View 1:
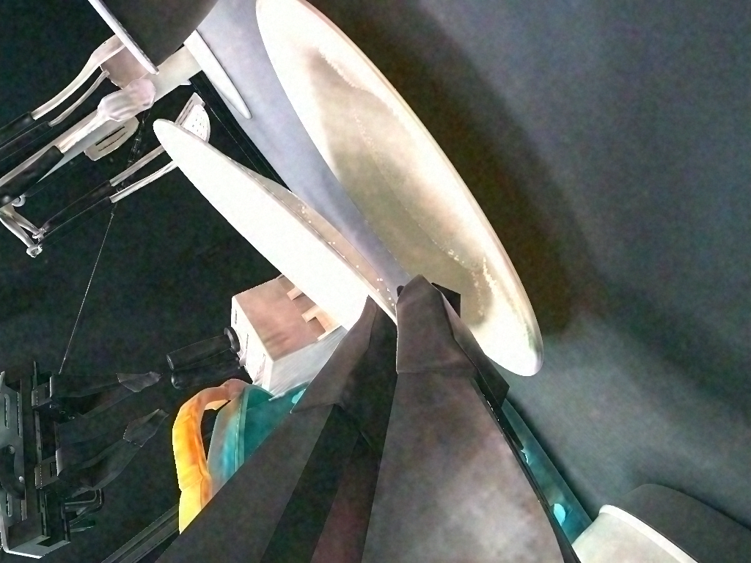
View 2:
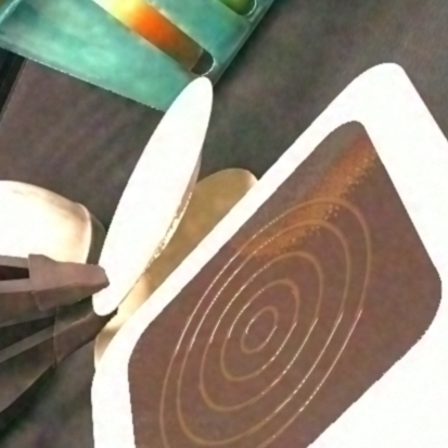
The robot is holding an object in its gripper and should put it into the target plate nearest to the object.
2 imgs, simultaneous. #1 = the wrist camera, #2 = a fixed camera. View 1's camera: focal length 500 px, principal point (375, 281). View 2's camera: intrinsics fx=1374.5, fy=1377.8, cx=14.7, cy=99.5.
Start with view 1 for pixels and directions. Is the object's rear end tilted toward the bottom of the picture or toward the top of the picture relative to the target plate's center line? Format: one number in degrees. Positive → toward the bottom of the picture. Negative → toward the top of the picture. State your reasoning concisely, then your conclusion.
Leading end at (323, 244)
10 mm back along its center line: (298, 270)
If it were straight, that would be at (293, 265)
The difference has a component of 6.7 px toward the bottom of the picture
At about 3.74 px/mm, that's 6.7 / 3.74 = 1.8 mm
Its rear end leans asin(1.8 / 10) = 10° that way, so its leading end points toward the top of the picture
=> 10
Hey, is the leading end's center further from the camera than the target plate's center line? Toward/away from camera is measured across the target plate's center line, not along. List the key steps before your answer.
View 1: leading end at (323, 244), target plate at (387, 204)
View 2: leading end at (171, 204), target plate at (173, 276)
Let g be the gap along the axis, d the offset away from view 1's camera, and s the offset downward in view 1
s ≈ -1.6 mm
In view 1 it looks 20.3 mm out along the axis: 0.98 g + 0.18 d = 20.3
In view 2 it looks -22.1 mm across the axis (down is positive): -0.99 d + 0.12 s = -22.1
Solving: g = 16.6 mm, d = 22.1 mm
=> yes
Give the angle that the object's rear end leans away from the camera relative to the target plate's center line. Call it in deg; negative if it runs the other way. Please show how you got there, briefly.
If it were straight, the object would be seen about 88° from end-on
It's seen about 80° from end-on
Its rear end leans 88 - 80 = 8° nearer to the camera, so its leading end points further from the camera
=> -8
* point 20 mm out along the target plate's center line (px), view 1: (318, 256)
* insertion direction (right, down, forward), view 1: [0.80, -0.60, 0.07]
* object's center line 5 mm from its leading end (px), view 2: (159, 199)
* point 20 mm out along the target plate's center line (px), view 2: (132, 249)
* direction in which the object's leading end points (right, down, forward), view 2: [0.91, 0.42, 0.09]
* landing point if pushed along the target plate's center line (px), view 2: (204, 227)
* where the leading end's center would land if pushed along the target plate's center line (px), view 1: (372, 208)
